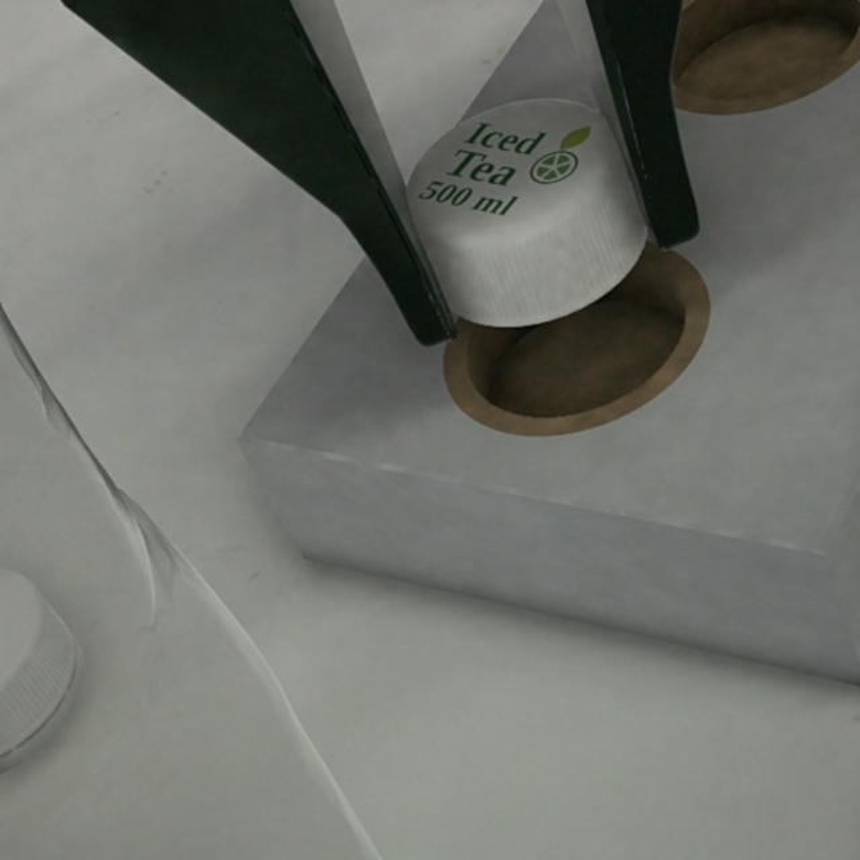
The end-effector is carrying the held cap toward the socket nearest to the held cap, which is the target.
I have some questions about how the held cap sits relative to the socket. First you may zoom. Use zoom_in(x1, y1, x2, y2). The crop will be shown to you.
zoom_in(370, 50, 810, 490)
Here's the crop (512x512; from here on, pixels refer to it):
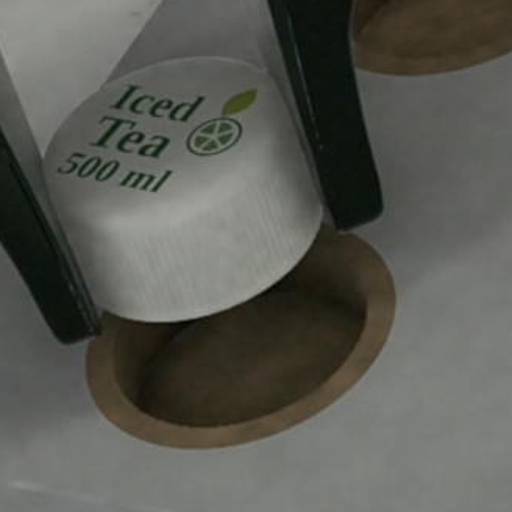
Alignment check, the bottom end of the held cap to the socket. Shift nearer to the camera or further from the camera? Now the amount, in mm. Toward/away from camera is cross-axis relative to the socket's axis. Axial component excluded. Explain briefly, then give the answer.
Leading end at (198, 232), socket at (238, 329)
Gap along the axis ≈ 9.6 mm
Pushed straight in, it lands at (221, 289)
Its miss has a component of 43.0 px further from the camera
Scale that way ≈ 5.43 px/mm
Offset = 43.0 / 5.43 = 7.9 mm
Answer: 7.9 mm nearer
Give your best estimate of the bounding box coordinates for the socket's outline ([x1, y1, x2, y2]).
[112, 238, 366, 427]
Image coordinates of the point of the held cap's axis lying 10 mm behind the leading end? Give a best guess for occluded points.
(173, 168)
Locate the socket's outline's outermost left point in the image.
(115, 378)
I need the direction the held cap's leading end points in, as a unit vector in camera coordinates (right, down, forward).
[0.32, 0.68, 0.66]
